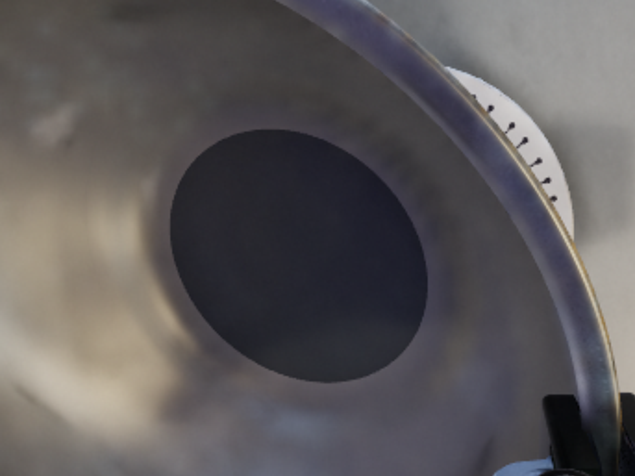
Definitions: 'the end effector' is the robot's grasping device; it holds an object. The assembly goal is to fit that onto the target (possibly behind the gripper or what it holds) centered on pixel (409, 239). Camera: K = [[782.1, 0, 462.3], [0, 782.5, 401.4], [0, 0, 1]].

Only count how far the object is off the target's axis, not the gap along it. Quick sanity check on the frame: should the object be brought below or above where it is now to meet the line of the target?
Above
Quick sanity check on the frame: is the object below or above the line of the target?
Below
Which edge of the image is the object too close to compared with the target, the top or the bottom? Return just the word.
bottom
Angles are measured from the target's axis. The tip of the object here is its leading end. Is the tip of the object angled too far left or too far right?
Too far right
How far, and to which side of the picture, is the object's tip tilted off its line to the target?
9° to the right
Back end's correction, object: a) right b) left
a
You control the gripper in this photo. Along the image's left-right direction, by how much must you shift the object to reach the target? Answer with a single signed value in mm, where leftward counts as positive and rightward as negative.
-30 mm
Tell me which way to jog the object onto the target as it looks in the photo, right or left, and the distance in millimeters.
Right, 30 millimeters
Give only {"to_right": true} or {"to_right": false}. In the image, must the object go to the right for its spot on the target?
{"to_right": true}
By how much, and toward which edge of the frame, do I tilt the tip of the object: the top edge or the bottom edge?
18° toward the bottom edge
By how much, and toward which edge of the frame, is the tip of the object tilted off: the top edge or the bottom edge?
18° toward the top edge
